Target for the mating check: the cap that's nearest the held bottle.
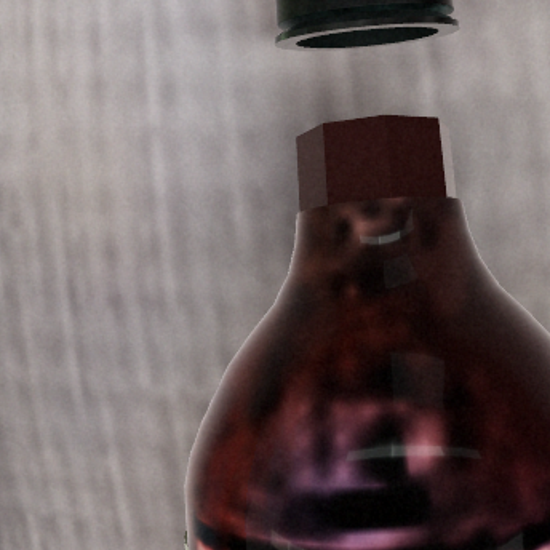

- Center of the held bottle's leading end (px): x=373, y=133
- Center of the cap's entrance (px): x=367, y=38
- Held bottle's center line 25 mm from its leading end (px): x=386, y=293
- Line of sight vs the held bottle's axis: 76.8°
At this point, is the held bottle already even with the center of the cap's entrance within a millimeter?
No
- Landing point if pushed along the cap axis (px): x=364, y=37
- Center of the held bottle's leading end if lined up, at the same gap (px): x=376, y=133
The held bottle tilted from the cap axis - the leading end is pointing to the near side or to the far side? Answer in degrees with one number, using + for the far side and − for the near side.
+13.6
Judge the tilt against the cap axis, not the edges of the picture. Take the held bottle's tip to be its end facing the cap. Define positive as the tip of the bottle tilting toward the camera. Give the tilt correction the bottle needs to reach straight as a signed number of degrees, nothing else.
13.6
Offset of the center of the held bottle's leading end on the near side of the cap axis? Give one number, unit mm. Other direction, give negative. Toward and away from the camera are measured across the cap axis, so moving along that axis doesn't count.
+1.8
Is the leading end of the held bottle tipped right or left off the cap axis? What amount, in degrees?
0.4° right
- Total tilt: 13.6°
